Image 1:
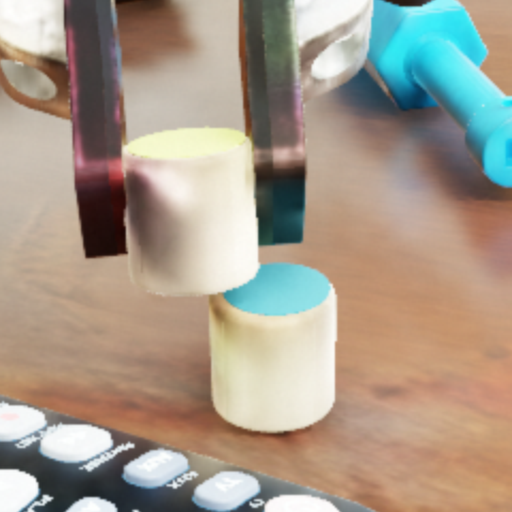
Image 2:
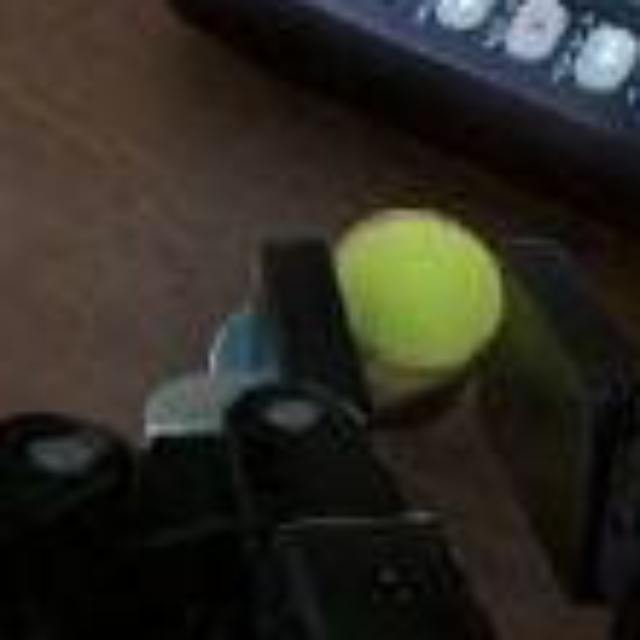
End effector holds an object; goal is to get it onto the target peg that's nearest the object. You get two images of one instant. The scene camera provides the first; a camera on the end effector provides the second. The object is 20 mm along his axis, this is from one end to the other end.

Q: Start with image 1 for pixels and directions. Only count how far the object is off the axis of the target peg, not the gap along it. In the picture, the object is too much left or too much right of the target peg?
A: Too much left

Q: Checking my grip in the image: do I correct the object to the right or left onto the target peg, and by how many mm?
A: Right, 10.9 mm

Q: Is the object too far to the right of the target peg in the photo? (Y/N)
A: N

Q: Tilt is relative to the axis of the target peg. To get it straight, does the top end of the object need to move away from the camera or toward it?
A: Toward

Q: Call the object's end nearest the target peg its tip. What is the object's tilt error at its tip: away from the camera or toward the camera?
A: The tip is off by 8° toward the camera.

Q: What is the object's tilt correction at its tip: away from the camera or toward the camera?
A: The tip needs 8° away from the camera.
